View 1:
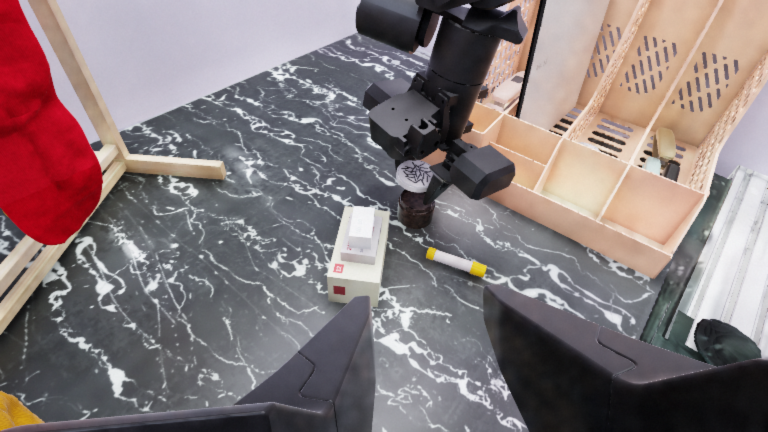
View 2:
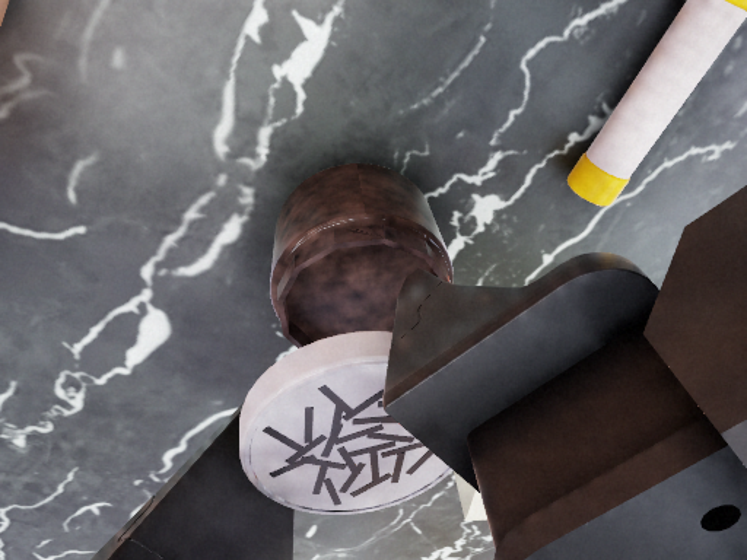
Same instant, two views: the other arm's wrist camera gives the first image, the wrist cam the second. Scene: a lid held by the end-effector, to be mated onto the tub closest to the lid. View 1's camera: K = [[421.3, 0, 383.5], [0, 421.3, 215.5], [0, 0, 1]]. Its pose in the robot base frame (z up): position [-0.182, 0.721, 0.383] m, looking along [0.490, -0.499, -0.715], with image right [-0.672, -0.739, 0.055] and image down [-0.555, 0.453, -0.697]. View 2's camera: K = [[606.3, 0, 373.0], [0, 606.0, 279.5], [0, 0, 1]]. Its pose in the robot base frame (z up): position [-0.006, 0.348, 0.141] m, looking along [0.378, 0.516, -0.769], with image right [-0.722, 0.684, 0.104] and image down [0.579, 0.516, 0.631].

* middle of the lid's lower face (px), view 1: [416, 178]
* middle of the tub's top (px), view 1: [417, 197]
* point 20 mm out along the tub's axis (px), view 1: [419, 185]
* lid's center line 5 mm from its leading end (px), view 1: [416, 175]
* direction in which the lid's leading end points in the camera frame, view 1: [-0.09, 0.65, 0.76]
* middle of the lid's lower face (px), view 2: [356, 415]
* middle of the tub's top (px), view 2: [365, 310]
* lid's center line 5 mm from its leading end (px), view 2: [360, 434]
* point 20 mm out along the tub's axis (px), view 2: [374, 373]
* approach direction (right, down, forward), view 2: [-0.10, -0.63, 0.77]
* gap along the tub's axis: 27.3 mm
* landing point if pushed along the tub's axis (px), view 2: [347, 325]
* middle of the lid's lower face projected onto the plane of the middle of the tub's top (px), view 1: [413, 195]
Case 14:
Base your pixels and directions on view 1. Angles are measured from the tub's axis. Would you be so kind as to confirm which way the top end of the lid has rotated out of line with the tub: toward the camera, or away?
Toward
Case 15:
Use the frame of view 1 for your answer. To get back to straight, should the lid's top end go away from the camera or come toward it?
Away
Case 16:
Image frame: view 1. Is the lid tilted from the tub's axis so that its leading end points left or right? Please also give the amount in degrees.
2° left
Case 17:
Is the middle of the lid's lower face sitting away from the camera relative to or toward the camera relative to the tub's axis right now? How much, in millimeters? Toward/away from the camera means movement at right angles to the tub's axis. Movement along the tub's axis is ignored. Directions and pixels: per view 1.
3.9 mm away
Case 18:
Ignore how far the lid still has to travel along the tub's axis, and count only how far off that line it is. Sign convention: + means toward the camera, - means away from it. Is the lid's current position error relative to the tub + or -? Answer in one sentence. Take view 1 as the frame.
The error is -.
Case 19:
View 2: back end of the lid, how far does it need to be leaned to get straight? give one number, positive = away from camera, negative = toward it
+2°
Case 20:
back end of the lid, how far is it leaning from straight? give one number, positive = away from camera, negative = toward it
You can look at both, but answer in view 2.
-2°
